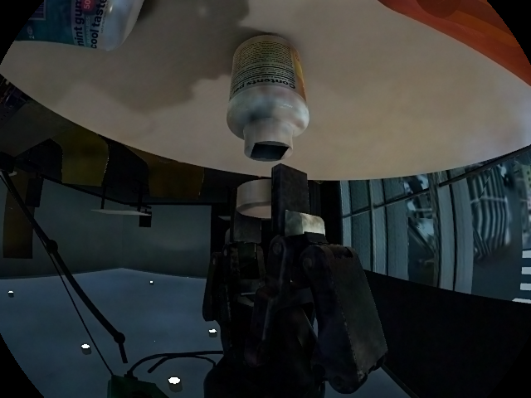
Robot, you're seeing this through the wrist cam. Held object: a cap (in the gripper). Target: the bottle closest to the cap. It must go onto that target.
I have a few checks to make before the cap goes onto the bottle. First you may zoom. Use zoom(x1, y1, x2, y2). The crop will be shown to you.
zoom(210, 130, 330, 250)
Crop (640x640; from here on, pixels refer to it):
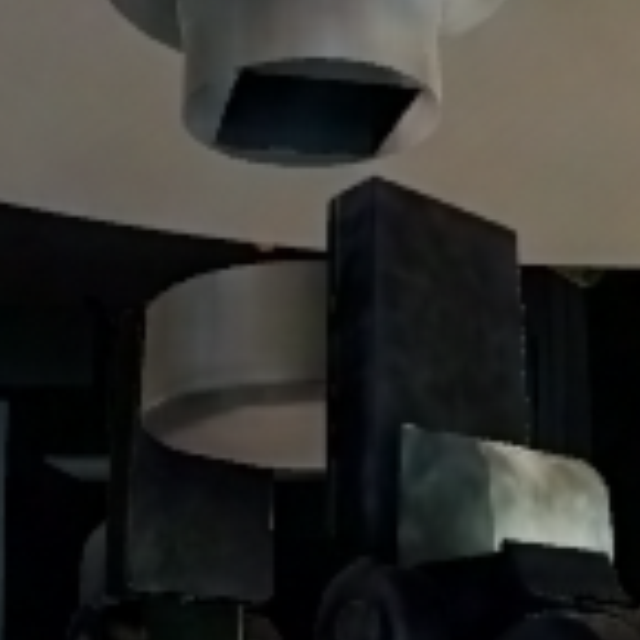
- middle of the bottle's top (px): (311, 118)
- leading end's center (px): (312, 327)
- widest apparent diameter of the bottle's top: 261 px
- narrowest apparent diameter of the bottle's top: 109 px
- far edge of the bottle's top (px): (312, 167)
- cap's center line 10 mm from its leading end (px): (310, 408)
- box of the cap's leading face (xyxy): [146, 261, 477, 377]
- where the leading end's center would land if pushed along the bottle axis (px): (309, 142)
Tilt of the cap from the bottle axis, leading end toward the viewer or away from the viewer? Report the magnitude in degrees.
away, 6°
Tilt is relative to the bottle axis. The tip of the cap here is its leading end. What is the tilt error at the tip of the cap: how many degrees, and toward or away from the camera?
6° away from the camera
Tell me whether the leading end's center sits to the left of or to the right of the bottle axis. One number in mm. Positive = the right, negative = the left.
0
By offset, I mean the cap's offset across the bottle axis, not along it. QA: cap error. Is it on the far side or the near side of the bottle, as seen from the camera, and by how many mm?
Far side, 7 mm
